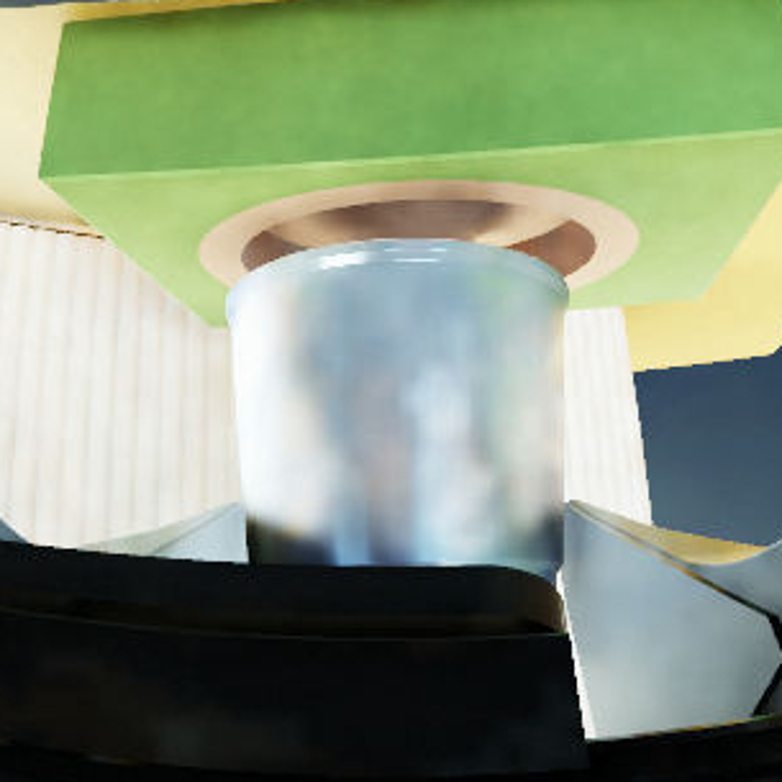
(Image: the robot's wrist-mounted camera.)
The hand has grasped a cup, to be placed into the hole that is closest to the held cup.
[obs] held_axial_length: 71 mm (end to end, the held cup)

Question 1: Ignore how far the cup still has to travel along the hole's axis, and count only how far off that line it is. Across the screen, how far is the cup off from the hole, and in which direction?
4.5 mm to the left
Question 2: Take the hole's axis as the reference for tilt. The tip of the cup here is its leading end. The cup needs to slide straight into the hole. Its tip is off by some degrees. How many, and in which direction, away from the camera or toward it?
6 degrees, away from the camera.
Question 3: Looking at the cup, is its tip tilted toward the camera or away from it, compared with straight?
away
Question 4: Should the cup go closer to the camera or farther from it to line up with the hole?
Farther
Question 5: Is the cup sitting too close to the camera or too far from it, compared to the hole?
Too close
